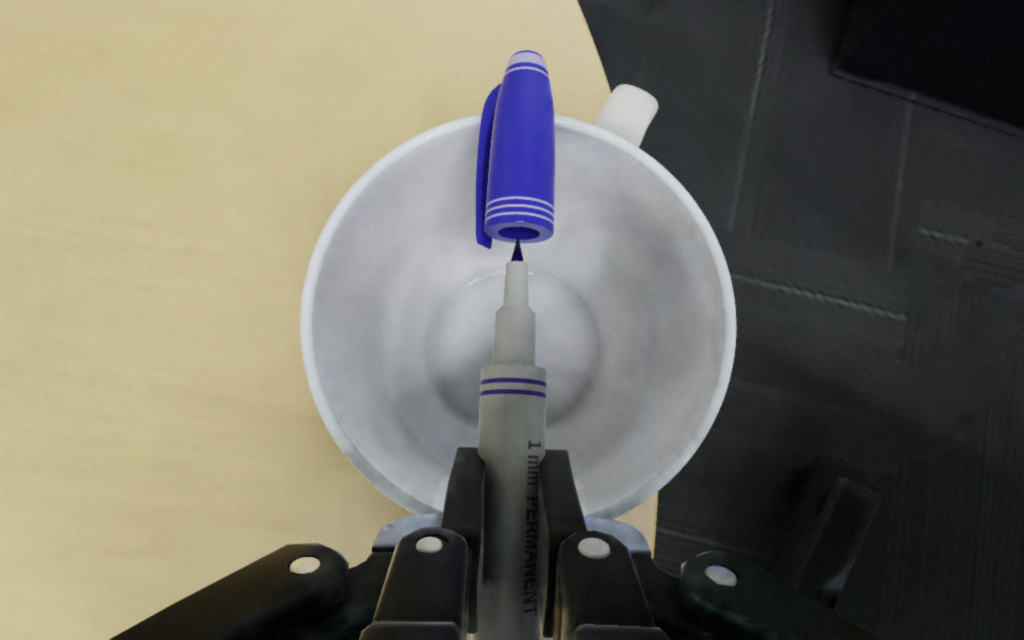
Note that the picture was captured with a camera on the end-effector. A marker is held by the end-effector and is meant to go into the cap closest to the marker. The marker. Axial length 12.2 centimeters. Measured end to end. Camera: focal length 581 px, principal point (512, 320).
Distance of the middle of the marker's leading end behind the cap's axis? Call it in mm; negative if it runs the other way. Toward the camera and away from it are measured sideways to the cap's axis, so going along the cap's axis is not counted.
-3.0
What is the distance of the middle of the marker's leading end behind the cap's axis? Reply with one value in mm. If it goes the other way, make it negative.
-3.0
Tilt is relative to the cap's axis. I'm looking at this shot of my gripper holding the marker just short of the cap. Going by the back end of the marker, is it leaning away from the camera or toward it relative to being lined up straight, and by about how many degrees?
Toward the camera, 5°
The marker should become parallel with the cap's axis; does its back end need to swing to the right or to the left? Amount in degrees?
1 degree left
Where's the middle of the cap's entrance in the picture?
(518, 233)
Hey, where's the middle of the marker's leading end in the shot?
(518, 235)
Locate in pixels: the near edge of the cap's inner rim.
(519, 226)
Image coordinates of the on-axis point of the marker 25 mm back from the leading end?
(515, 329)
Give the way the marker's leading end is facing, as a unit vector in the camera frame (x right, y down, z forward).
[0.03, -0.97, 0.25]
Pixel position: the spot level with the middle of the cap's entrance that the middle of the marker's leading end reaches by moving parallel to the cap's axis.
(518, 229)
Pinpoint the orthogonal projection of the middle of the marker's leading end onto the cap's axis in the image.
(518, 238)
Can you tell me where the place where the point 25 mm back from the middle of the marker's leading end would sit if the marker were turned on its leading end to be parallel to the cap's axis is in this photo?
(513, 331)
